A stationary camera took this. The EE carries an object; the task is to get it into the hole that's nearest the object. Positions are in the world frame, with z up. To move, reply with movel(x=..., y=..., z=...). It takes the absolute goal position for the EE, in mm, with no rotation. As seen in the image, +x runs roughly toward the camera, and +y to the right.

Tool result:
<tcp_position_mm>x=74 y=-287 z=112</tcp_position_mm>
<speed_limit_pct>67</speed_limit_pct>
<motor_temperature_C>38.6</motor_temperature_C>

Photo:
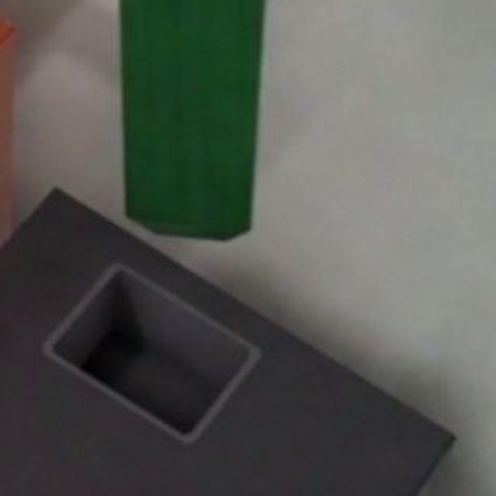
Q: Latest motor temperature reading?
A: 38.6 C

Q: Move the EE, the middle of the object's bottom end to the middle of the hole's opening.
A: movel(x=73, y=-289, z=89)
